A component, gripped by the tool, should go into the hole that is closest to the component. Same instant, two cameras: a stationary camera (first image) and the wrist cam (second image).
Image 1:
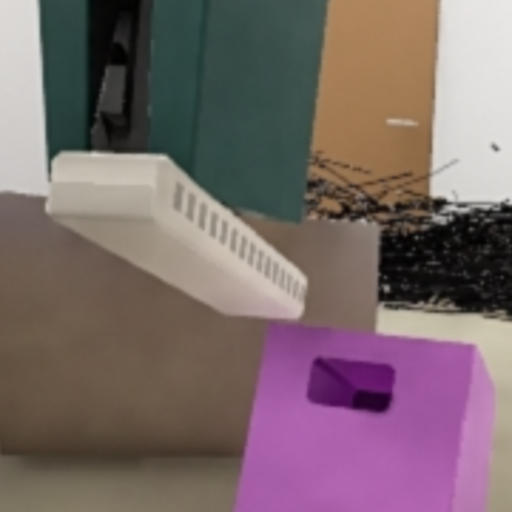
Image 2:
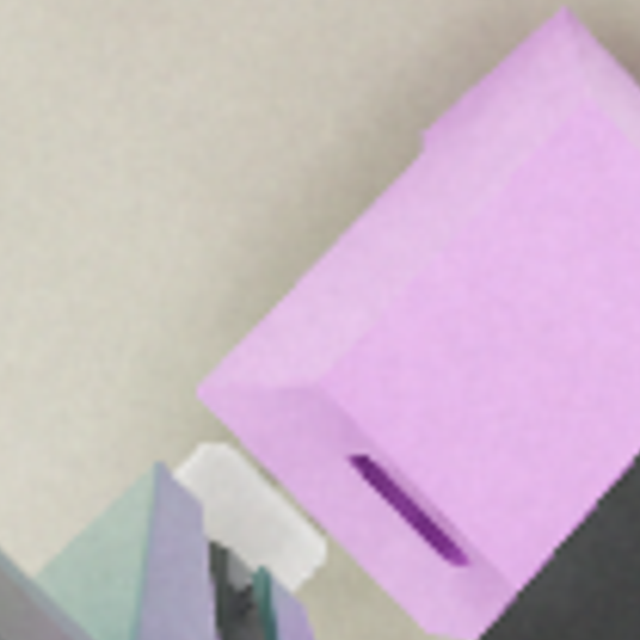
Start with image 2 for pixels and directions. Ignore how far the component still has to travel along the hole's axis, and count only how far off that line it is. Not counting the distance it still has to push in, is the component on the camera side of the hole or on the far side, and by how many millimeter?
On the camera side, 10.1 mm.

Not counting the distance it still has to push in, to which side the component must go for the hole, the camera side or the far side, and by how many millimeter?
To the far side, 10.1 mm.

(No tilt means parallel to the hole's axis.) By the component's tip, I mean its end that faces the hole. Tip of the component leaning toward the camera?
Yes

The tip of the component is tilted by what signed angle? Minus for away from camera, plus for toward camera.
+4°

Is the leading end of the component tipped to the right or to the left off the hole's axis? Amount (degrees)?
0 degrees
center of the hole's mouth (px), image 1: [350, 384]
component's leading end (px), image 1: [265, 295]
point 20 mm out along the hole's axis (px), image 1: [295, 339]
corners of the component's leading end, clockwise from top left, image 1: [227, 269], [310, 275], [304, 321], [222, 315]
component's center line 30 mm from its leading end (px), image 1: [120, 195]
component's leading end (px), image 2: [271, 493]
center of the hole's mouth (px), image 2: [409, 511]
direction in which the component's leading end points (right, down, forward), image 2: [0.69, -0.72, 0.05]
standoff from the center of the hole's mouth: 7.7 mm
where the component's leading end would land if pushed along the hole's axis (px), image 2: [350, 410]
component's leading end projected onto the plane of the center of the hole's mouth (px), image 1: [288, 315]
